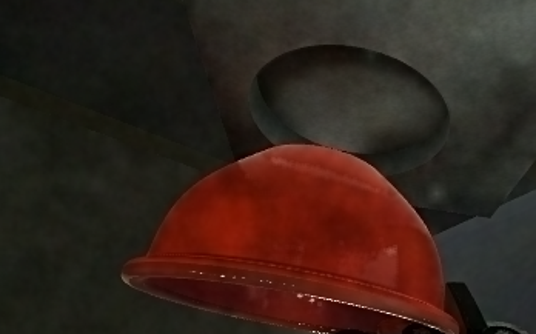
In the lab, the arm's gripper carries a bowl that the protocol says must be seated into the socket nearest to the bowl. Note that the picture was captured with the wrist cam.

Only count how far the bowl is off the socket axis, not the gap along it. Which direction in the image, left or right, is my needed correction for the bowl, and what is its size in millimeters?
Right, 6 mm
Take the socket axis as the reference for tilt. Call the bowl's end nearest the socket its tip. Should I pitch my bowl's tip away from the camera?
Yes.
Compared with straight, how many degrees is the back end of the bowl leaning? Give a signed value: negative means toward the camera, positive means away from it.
+7°
